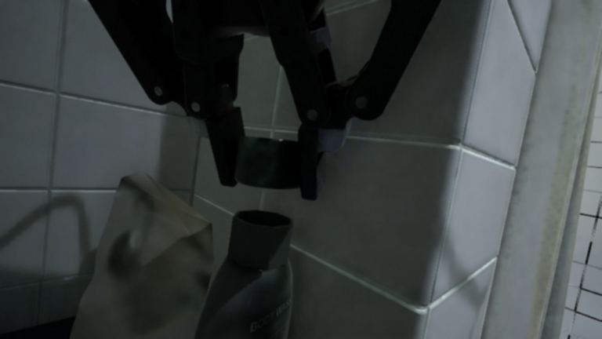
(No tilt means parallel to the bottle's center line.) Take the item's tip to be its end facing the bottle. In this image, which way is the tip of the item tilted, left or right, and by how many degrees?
Right, 3 degrees

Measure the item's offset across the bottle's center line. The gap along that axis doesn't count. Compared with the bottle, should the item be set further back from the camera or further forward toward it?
Further forward
